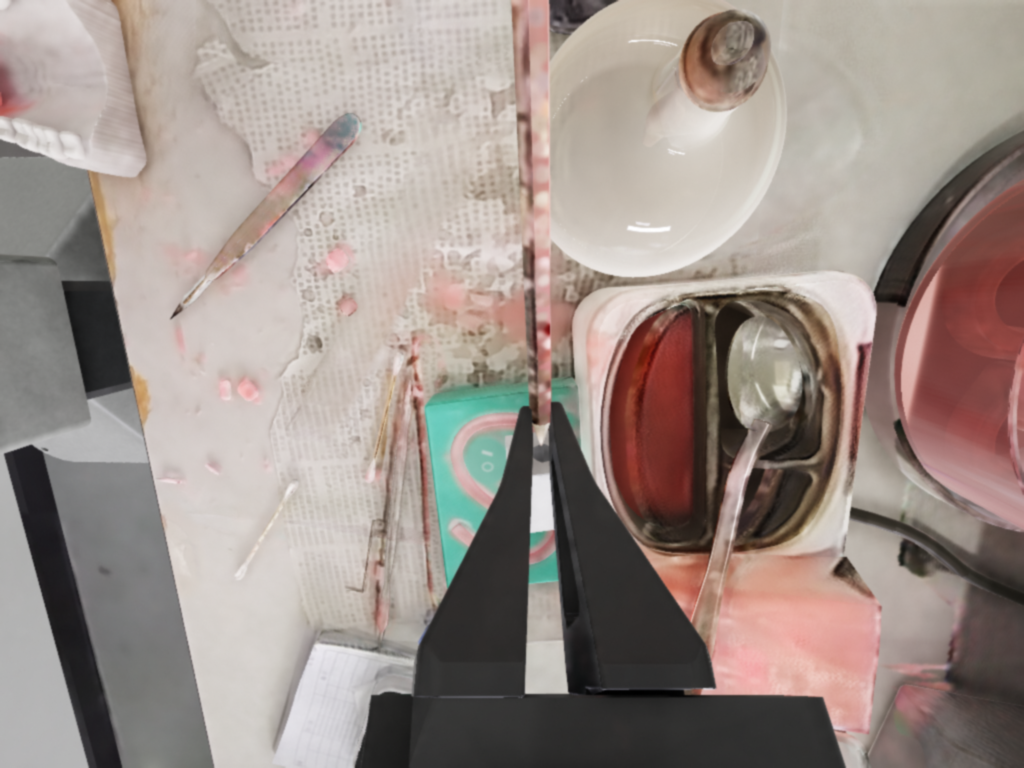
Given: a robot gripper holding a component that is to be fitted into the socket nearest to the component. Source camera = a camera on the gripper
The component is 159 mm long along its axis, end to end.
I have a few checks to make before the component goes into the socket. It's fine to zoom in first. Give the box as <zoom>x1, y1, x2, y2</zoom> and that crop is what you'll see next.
<zoom>440, 350, 640, 550</zoom>
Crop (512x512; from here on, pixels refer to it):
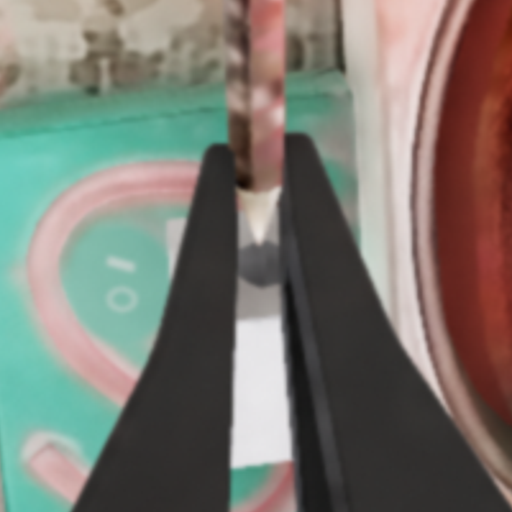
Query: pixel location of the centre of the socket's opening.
(263, 263)
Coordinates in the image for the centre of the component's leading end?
(259, 243)
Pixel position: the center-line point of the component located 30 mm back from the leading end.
(255, 53)
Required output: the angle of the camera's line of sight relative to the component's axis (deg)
46 degrees
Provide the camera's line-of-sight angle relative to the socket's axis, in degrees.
39 degrees
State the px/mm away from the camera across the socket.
5.3
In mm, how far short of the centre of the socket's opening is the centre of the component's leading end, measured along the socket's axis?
16.8 mm
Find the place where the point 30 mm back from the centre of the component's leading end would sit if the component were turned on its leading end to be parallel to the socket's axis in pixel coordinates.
(262, 68)
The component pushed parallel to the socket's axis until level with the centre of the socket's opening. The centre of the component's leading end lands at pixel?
(258, 321)
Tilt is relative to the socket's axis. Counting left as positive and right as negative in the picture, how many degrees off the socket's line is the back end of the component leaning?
2°
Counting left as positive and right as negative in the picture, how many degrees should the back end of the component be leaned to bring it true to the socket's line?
-2°
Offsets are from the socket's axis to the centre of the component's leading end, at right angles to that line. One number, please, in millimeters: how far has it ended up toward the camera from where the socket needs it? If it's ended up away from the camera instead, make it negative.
+10.4 mm
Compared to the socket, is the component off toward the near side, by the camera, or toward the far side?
Toward the near side, 10.4 mm.
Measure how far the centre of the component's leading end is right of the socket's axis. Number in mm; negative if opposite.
-0.6
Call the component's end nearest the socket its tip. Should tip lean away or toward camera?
away
